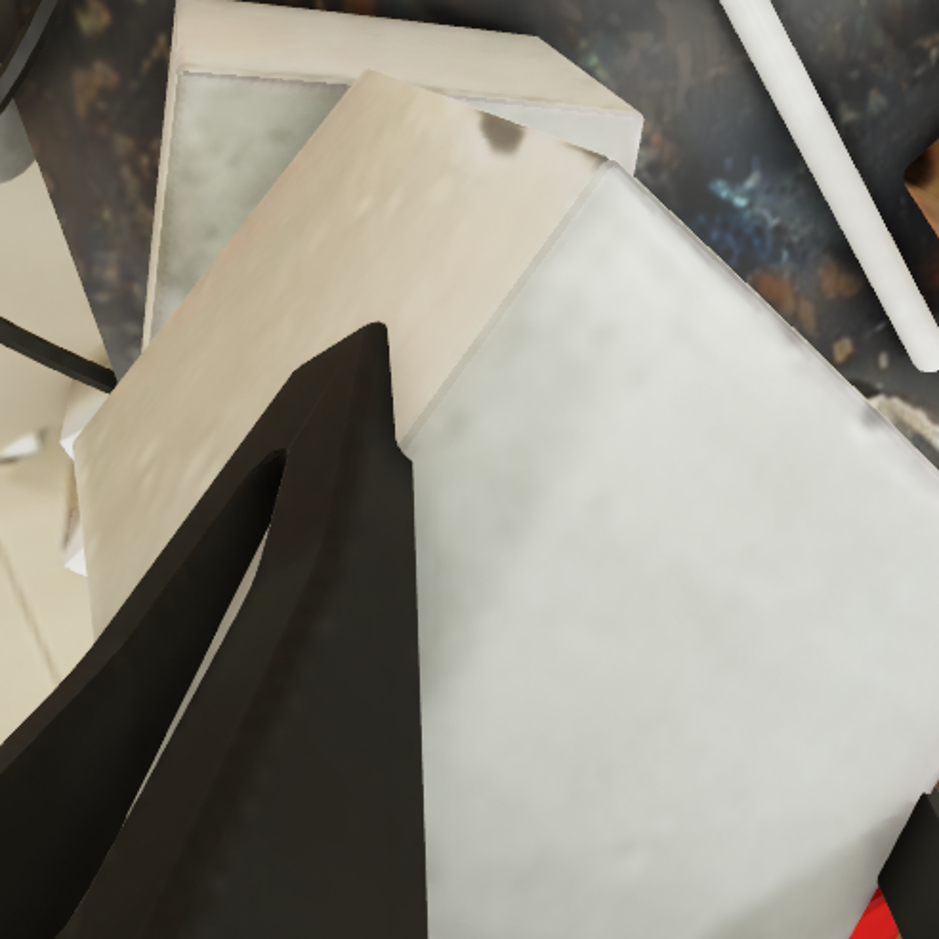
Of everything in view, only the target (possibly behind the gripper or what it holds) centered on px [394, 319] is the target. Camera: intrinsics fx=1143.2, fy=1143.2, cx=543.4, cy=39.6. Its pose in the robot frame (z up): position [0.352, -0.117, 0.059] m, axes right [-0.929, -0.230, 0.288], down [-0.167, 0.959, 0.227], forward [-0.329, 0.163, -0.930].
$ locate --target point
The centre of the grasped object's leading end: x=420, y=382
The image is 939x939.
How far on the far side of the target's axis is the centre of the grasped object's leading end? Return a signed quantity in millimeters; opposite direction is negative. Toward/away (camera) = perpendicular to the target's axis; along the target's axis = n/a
+3.5
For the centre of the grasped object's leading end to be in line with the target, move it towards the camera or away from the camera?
towards
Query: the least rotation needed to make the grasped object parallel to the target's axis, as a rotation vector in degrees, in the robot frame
[-10, 6, 0]
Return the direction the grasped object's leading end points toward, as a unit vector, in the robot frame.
[0.11, 0.17, -0.98]
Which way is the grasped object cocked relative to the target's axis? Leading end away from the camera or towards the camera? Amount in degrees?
5° away
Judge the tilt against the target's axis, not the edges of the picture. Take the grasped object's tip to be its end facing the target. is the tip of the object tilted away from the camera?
yes
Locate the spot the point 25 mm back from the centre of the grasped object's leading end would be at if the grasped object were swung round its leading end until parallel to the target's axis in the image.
x=453, y=470
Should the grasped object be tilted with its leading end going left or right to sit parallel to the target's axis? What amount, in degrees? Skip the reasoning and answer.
10° right
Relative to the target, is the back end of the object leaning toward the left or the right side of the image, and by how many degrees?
Toward the right side, 10 degrees
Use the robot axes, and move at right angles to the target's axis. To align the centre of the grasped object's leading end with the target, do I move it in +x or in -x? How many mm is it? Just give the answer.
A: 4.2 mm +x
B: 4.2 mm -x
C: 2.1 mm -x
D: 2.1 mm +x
D
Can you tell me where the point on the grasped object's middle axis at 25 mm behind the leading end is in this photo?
x=476, y=443
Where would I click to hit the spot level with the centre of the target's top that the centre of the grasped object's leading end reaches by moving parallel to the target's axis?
x=402, y=335
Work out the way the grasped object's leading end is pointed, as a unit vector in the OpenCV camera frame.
[-0.42, -0.08, 0.90]
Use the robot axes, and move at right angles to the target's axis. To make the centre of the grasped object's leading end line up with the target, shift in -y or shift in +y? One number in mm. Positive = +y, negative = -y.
-2.8
